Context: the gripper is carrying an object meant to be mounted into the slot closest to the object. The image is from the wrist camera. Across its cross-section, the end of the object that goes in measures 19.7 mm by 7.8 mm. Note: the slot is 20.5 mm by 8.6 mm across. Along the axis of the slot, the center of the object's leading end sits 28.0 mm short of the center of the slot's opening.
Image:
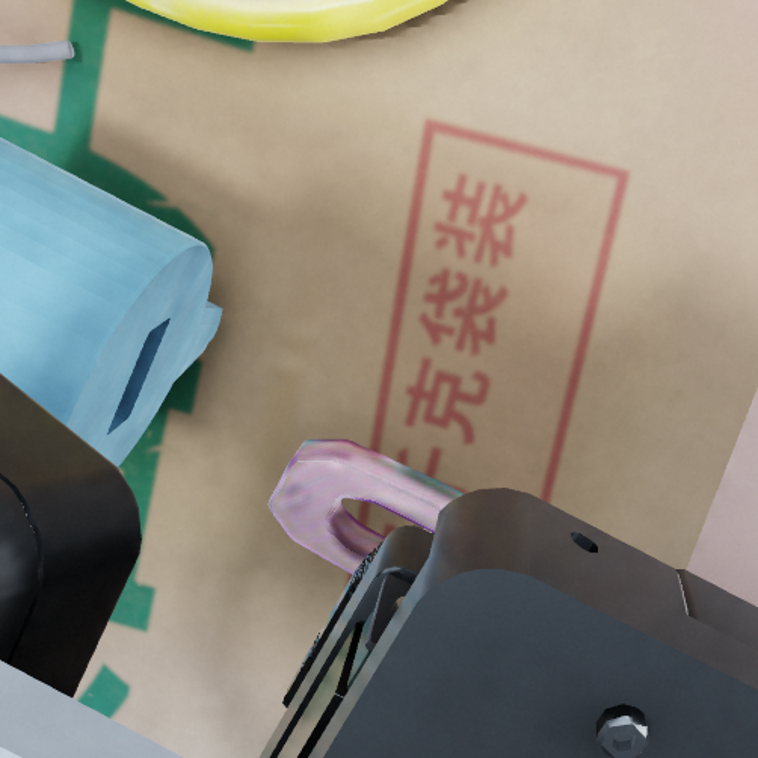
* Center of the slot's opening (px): (138, 376)
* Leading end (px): (285, 471)
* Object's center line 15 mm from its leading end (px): (366, 514)
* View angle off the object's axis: 86.6°
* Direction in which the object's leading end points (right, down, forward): [-0.87, -0.47, -0.15]
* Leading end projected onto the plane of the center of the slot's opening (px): (128, 393)
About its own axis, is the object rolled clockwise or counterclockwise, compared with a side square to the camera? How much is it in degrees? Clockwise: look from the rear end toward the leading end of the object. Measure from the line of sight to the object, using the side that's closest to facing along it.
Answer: Counterclockwise, 25.6°
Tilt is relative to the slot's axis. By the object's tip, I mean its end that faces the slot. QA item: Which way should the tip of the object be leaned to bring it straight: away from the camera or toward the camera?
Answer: The tip should be leaned 2.0° away from the camera.
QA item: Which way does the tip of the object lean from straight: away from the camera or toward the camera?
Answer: The tip leans 2.0° toward the camera.
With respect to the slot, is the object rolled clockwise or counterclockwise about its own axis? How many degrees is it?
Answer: Counterclockwise, 1.4°
